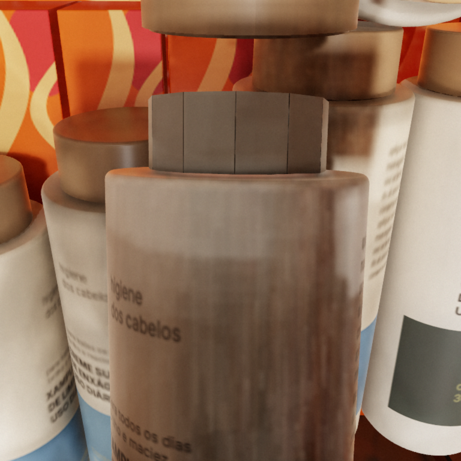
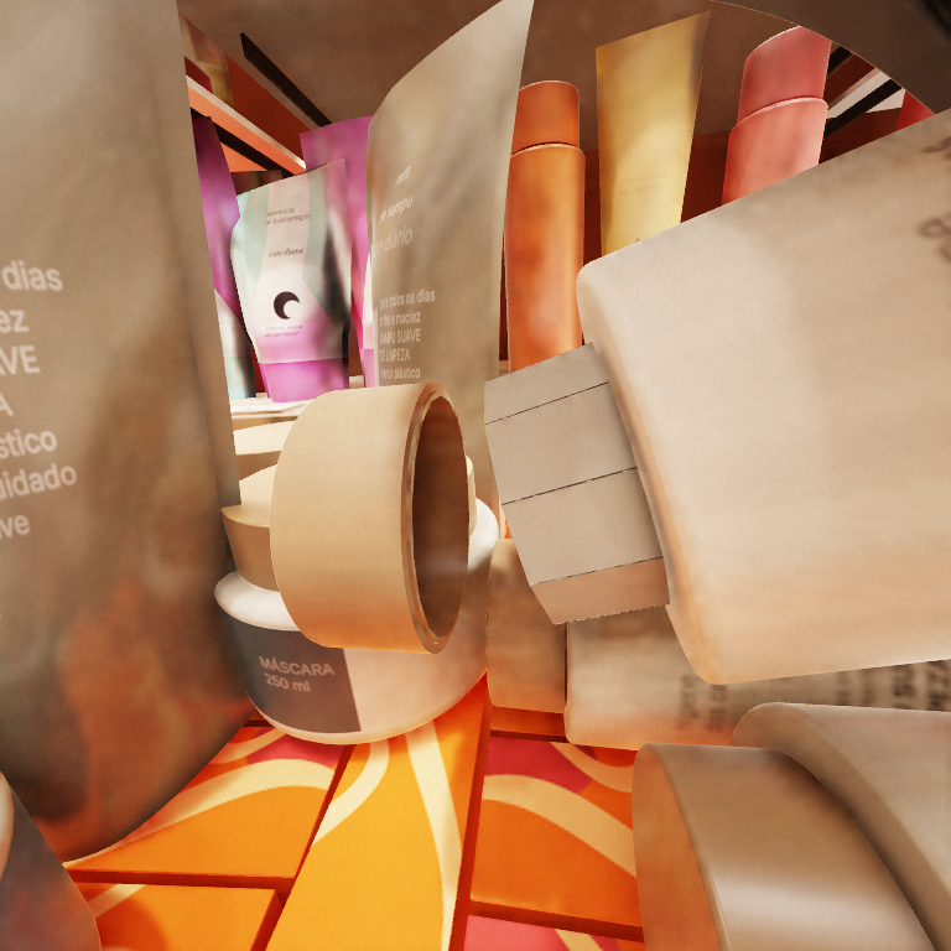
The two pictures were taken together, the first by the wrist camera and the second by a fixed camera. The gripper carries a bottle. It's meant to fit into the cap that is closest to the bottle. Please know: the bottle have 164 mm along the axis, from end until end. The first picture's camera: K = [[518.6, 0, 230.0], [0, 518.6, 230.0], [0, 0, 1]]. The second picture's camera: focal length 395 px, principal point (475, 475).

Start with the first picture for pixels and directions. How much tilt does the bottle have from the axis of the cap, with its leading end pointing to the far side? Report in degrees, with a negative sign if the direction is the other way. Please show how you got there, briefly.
Leading end at (238, 100)
50 mm back along its center line: (234, 317)
If it were straight, that would be at (236, 292)
The difference has a component of 31.9 px to the near side
At about 2.26 px/mm, that's 31.9 / 2.26 = 14.1 mm
Its tail end leans asin(14.1 / 50) = 16° that way, so its leading end points to the far side
=> 16
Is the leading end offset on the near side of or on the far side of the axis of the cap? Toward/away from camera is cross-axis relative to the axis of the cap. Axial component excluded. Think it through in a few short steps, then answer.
The first picture: leading end at (238, 100), cap at (249, 28)
The second picture: leading end at (529, 497), cap at (448, 513)
Let g be the gap along the axis, d the offset away from the first picture's camera, and s the offset to the right in the first picture
s ≈ -2.2 mm
In the first picture it looks 14.7 mm out along the axis: 1.0 g - 0.08 d = 14.7
In the second picture it looks -2.5 mm across the axis (down is positive): 0.84 d - 0.54 s = -2.5
Solving: g = 14.3 mm, d = -4.4 mm
=> Near side
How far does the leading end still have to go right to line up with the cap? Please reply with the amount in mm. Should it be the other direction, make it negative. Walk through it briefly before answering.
Leading end at (238, 100), cap at (249, 28)
Gap along the axis ≈ 14.4 mm
Pushed straight in, it lands at (238, 30)
Its miss has a component of 10.2 px left
Scale that way ≈ 4.71 px/mm
Offset = 10.2 / 4.71 = 2.2 mm
=> 2.2
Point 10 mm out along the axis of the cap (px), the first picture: (248, 76)
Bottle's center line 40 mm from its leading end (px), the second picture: (817, 419)
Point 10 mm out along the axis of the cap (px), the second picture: (505, 512)
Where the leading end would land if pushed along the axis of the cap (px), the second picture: (443, 498)
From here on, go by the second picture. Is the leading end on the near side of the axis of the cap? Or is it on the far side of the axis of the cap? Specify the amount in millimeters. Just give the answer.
Near side, 4.1 mm
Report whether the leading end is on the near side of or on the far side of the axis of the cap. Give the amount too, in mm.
Near side, 4.1 mm
